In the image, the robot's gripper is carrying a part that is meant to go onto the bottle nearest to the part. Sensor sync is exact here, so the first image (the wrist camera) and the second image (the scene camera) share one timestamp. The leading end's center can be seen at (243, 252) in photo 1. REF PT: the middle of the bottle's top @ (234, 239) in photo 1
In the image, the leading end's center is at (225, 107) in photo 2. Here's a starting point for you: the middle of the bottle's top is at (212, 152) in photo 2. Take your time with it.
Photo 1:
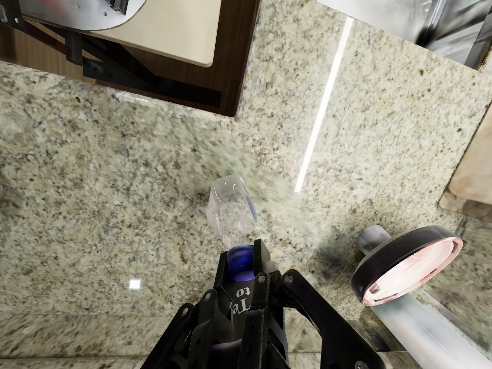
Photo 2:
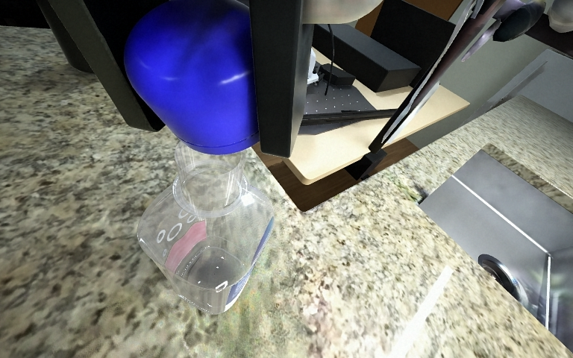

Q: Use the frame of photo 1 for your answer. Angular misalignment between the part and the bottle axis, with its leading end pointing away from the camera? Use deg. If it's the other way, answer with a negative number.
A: -25
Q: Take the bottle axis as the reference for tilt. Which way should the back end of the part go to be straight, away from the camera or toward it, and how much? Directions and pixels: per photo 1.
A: Toward the camera, 25 degrees.
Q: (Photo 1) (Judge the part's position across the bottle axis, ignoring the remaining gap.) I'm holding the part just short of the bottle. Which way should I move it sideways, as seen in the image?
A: Left.
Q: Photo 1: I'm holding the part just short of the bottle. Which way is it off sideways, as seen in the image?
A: Right.
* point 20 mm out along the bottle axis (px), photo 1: (236, 251)
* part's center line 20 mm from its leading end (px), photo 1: (246, 275)
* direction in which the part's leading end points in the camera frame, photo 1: [-0.12, -0.66, 0.74]
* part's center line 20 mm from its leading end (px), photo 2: (192, 33)
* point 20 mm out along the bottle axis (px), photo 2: (211, 106)
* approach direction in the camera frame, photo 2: [-0.27, 0.61, 0.74]
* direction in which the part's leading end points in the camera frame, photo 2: [0.03, 0.35, 0.94]
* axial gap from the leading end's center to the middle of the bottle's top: 23.7 mm
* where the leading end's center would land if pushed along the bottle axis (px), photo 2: (223, 163)
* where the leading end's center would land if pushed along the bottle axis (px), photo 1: (240, 238)
